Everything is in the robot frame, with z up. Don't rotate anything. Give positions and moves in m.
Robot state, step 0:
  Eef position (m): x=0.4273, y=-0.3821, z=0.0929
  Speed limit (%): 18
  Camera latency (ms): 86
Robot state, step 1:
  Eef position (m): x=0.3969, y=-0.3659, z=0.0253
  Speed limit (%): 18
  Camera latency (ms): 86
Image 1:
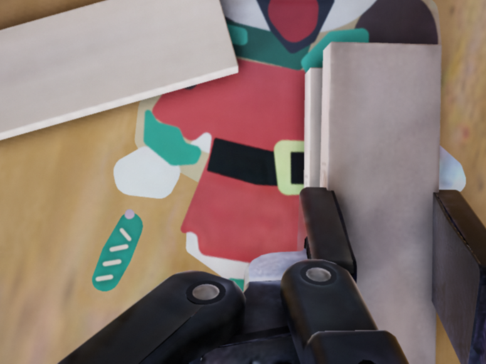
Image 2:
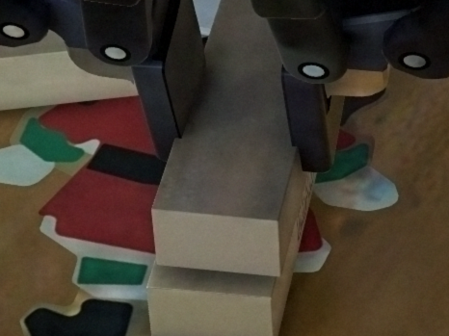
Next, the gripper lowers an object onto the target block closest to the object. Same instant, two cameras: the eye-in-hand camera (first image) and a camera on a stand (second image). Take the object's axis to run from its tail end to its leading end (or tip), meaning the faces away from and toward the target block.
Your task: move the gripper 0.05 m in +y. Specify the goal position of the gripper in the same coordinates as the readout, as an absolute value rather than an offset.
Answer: x=0.3969, y=-0.3159, z=0.0253
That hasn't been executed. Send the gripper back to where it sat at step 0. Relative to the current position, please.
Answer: x=0.0304, y=-0.0162, z=0.0676
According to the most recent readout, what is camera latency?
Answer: 86 ms
